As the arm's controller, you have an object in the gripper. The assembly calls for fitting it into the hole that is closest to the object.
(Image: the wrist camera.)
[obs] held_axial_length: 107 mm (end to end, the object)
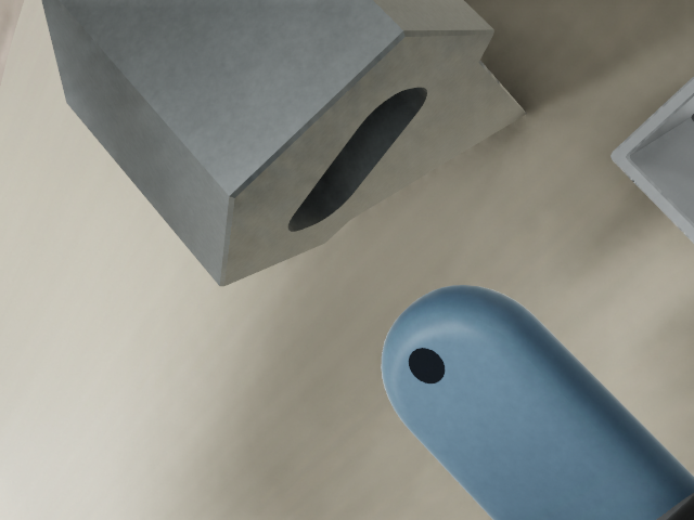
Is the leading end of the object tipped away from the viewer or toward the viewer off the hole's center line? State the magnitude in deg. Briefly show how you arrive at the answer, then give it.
If it were straight, the object would be seen about 84° from end-on
It's seen about 89° from end-on
Its rear end leans 89 - 84 = 5° away from the viewer, so its leading end points toward the viewer
Answer: 5° toward

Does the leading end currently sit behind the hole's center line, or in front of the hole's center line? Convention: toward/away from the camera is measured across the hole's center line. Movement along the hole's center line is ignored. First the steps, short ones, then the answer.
Leading end at [406, 308], hole at [356, 163]
Gap along the axis ≈ 26.0 mm
Pushed straight in, it lands at [309, 200]
Its miss has a component of 4.7 px toward the viewer
Scale that way ≈ 1.61 px/mm
Offset = 4.7 / 1.61 = 2.9 mm
Answer: In front

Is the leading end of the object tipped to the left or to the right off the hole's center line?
Left

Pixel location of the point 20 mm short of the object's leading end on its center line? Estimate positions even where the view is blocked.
[489, 394]

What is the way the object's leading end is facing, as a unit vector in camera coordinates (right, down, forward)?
[-0.68, -0.72, 0.12]

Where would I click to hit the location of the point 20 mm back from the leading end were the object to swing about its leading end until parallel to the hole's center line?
[486, 398]
